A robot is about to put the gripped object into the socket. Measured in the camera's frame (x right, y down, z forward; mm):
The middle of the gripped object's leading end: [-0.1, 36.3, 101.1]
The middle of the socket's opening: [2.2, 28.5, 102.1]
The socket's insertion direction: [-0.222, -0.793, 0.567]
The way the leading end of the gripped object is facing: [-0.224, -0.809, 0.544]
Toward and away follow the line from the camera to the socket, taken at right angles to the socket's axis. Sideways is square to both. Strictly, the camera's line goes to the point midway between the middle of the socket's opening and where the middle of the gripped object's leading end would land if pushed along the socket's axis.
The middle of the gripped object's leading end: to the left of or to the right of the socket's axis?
Left
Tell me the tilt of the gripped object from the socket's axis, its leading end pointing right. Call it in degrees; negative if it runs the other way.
0
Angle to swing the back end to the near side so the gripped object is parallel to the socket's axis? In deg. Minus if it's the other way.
2
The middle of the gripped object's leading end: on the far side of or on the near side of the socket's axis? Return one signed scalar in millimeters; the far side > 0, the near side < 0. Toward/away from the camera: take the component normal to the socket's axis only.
3.3
